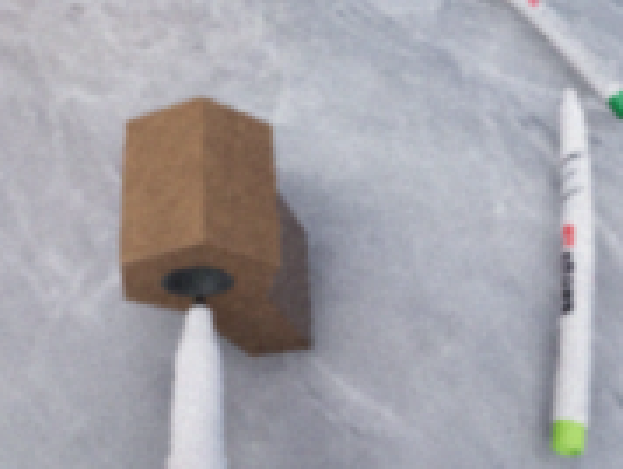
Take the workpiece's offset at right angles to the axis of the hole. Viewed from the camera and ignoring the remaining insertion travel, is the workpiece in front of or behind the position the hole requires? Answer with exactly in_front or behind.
behind
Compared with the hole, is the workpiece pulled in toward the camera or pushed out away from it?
Pushed out
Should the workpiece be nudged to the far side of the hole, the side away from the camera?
No
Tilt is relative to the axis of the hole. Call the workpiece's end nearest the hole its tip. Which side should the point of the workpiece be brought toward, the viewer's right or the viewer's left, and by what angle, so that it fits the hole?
The viewer's left, 1.6°
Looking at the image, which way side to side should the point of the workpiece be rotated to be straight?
Left
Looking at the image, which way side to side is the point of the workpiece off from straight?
Right
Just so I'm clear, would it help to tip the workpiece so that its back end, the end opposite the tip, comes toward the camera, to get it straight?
No
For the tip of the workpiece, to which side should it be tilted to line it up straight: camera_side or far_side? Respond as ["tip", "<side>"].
["tip", "camera_side"]
